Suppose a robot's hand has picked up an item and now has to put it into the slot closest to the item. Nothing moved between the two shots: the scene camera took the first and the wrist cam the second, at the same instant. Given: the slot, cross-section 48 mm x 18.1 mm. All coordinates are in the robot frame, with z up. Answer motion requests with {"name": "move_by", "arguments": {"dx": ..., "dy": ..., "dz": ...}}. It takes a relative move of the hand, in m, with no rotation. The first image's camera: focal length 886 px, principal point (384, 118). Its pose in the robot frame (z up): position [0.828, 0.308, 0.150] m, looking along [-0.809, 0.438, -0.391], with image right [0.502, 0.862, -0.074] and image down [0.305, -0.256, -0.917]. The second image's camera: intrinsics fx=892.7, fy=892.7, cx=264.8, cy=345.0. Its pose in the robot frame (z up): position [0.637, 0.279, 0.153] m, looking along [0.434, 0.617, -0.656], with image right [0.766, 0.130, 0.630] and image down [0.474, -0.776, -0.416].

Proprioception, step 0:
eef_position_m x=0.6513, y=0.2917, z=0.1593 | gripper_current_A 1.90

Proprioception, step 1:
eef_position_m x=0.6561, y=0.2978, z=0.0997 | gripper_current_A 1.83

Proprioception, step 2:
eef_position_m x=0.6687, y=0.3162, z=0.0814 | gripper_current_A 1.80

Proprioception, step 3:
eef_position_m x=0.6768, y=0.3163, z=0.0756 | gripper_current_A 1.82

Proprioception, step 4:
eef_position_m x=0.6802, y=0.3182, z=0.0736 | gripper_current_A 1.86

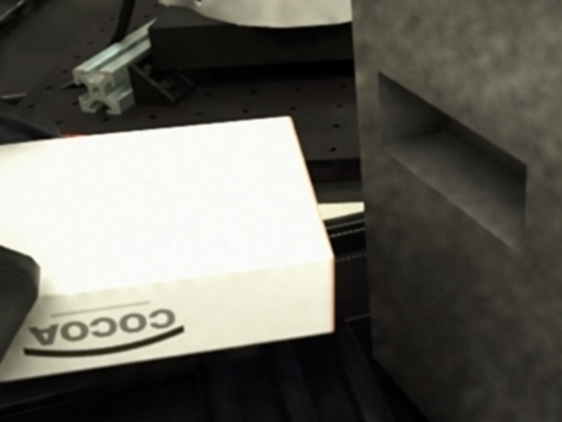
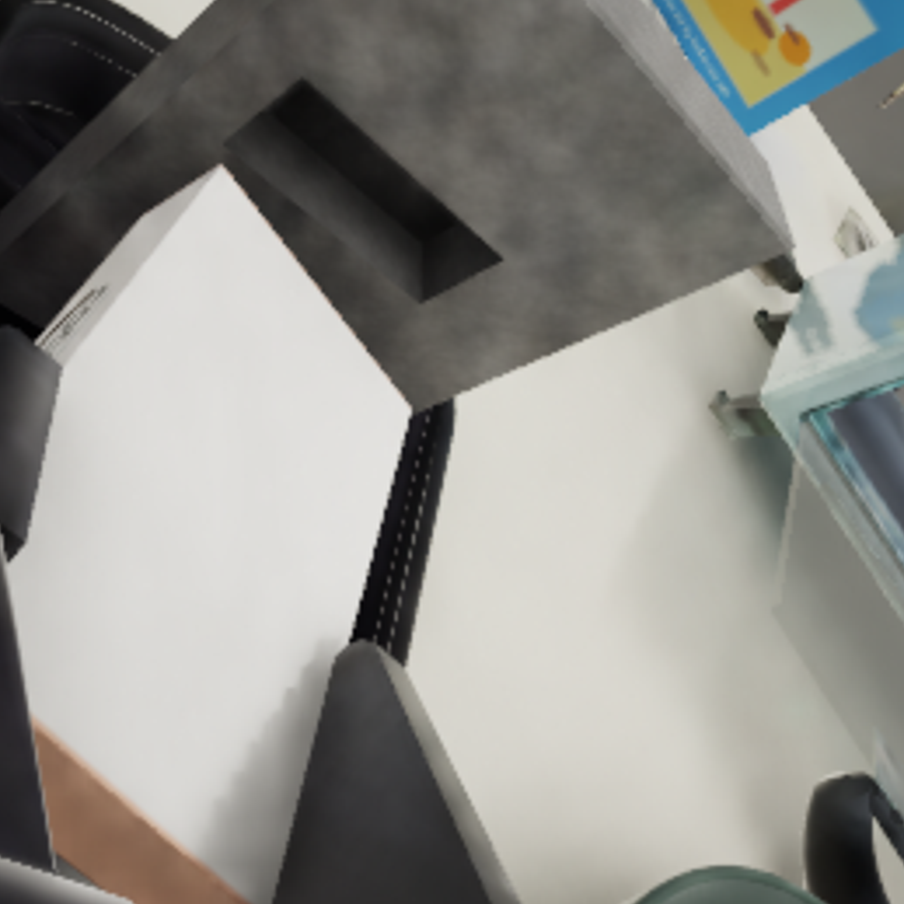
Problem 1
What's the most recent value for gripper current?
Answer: 1.86 A
